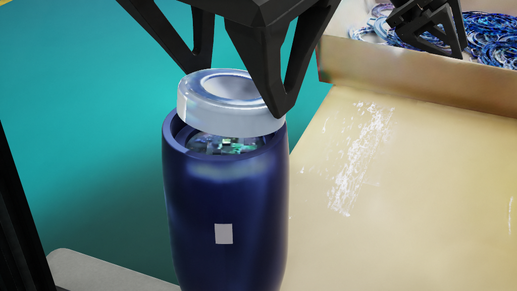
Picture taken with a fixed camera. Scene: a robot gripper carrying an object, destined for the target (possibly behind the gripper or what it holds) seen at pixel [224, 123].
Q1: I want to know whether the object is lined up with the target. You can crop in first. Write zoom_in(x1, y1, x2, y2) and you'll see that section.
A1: zoom_in(110, 0, 330, 220)
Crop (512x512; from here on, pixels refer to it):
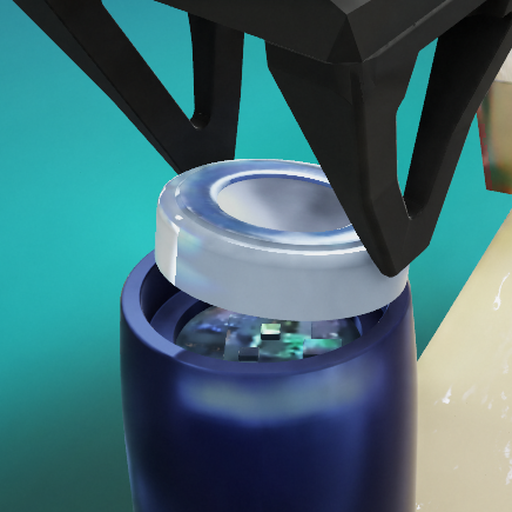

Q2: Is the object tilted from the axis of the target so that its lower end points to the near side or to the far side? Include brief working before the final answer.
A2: If it were straight, the object would be seen about 58° from end-on
It's seen about 65° from end-on
Its upper end leans 65 - 58 = 7° to the far side, so its lower end points to the near side
=> near side

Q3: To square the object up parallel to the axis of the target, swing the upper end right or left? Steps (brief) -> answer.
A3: Lower end at (282, 260)
10 mm back along its center line: (286, 222)
If it were straight, that would be at (280, 224)
The difference has a component of 5.5 px right
At about 4.3 px/mm, that's 5.5 / 4.3 = 1.3 mm
Its upper end leans asin(1.3 / 10) = 7° that way, so its lower end points left
=> left

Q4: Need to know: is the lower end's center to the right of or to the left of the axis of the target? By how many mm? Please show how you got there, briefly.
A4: Lower end at (282, 260), target at (266, 287)
Gap along the axis ≈ 12.7 mm
Pushed straight in, it lands at (283, 305)
Its miss has a component of 16.6 px right
Scale that way ≈ 4.08 px/mm
Offset = 16.6 / 4.08 = 4.1 mm
=> right, 4.1 mm

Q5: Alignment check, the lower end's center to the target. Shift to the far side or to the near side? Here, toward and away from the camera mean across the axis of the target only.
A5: far side

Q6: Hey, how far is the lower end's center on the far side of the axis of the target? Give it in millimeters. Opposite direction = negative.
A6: -8.1
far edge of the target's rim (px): (264, 224)
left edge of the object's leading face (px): (154, 250)
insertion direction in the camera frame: [0.00, 0.81, 0.58]
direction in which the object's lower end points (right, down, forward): [-0.12, 0.87, 0.47]
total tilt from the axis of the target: 10°
